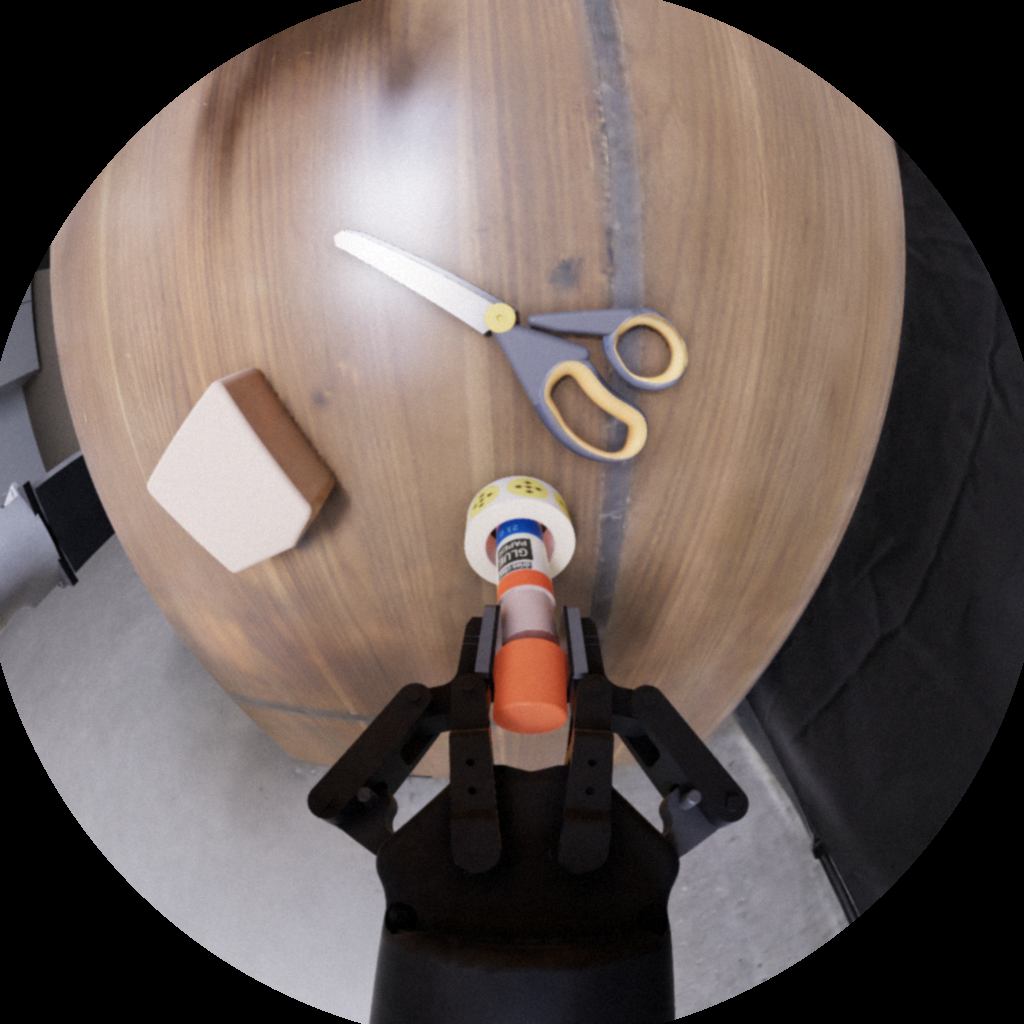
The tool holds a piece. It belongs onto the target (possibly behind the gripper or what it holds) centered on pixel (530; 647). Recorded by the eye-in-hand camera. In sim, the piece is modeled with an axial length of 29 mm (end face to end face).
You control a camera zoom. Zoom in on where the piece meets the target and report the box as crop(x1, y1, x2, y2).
crop(460, 590, 620, 750)
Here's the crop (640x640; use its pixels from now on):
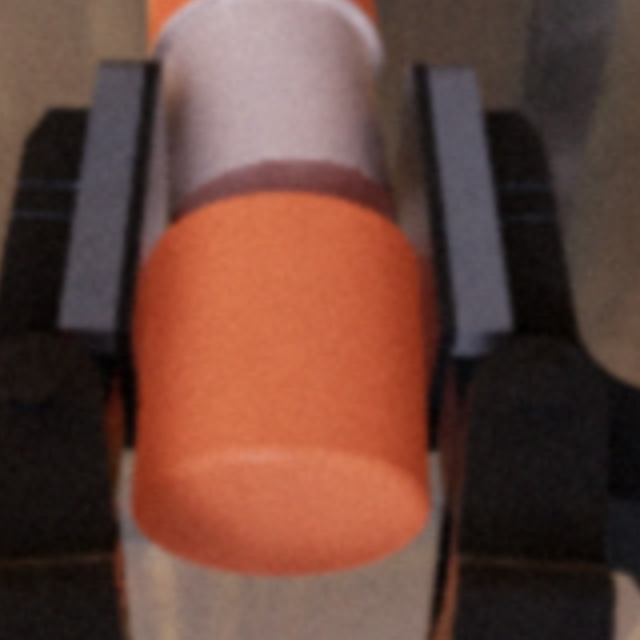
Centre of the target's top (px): (283, 230)
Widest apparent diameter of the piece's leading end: 268 px
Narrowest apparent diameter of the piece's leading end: 151 px
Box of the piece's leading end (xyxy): [149, 192, 417, 342]
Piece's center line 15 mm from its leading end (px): (282, 398)
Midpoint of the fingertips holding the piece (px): (284, 161)
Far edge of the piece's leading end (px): (290, 343)
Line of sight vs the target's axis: 53°
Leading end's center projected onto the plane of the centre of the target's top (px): (278, 220)
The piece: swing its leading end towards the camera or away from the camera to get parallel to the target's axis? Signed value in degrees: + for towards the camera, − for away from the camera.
0
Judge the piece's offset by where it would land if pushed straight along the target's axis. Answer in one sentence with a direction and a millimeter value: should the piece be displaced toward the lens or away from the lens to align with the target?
It should be displaced 2 mm away from the lens.
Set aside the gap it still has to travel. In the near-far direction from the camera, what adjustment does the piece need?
Move it farther from the camera.
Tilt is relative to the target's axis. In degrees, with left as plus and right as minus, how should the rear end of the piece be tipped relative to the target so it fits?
-5°
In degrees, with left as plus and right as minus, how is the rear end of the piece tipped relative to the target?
+5°
